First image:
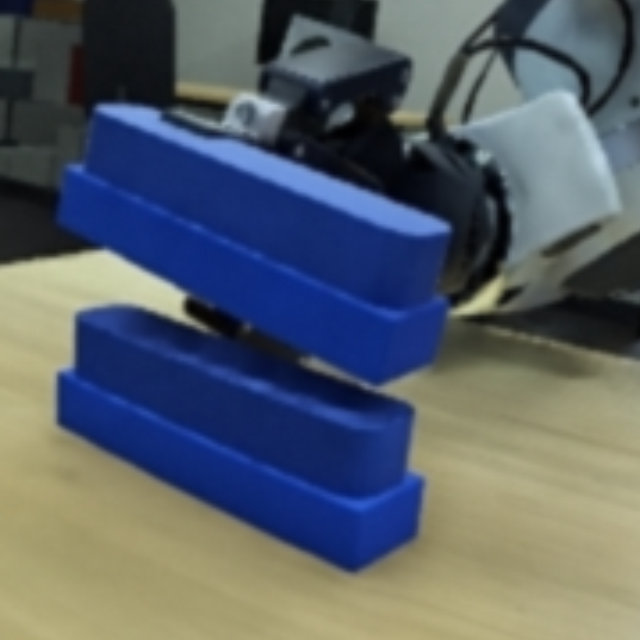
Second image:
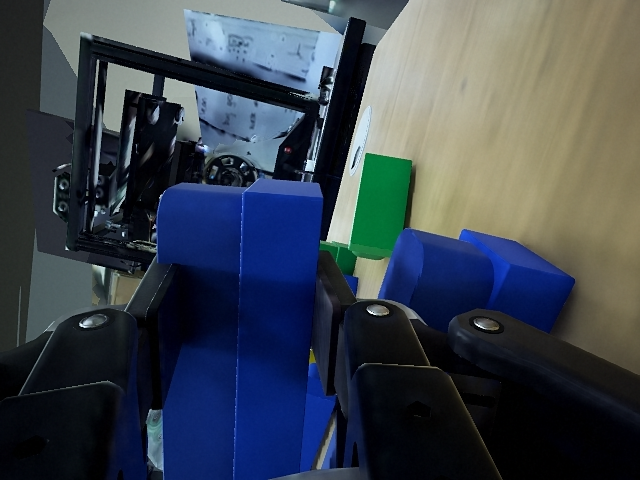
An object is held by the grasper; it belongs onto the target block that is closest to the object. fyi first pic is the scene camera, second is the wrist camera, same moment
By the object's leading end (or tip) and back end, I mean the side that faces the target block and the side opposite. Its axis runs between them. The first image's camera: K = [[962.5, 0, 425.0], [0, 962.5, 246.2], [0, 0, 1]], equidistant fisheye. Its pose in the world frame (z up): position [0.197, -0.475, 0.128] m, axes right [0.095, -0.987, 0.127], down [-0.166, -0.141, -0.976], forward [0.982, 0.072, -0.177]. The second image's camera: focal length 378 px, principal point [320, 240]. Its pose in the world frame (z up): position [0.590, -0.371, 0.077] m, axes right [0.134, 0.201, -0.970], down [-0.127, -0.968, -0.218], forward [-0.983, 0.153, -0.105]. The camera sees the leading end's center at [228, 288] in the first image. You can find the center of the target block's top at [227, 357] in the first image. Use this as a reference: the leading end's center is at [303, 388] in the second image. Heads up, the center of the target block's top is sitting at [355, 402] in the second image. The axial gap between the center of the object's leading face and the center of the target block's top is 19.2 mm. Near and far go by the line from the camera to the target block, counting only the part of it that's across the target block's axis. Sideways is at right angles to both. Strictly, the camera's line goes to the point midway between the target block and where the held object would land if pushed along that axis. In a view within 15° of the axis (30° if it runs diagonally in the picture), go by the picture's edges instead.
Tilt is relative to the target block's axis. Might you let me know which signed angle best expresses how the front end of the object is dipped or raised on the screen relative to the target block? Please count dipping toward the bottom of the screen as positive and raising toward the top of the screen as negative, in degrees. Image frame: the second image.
-6.9°
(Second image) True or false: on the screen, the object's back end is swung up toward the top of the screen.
False
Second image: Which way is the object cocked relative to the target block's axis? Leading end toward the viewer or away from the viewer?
toward
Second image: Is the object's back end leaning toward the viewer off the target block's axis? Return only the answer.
no
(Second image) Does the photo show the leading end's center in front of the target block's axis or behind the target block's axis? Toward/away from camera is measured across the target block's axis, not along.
in front
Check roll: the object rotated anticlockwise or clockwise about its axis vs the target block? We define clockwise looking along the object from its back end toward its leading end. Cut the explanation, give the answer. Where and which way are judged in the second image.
anticlockwise
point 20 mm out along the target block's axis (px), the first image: [232, 291]
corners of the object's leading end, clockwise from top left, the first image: [54, 222], [123, 214], [434, 363], [376, 388]
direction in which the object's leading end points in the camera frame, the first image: [-0.26, 0.93, 0.25]
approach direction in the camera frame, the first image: [-0.13, 0.98, 0.18]
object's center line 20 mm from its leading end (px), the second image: [240, 385]
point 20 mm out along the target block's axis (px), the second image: [297, 392]
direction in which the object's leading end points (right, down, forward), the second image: [1.00, 0.07, 0.06]
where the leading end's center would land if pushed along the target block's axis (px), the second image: [361, 398]
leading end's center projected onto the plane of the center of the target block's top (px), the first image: [223, 350]
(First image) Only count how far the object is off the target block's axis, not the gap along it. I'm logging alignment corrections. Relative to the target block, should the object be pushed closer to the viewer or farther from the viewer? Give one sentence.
It should be pushed closer to the viewer.
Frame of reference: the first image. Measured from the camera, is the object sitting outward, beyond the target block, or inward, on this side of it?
Outward
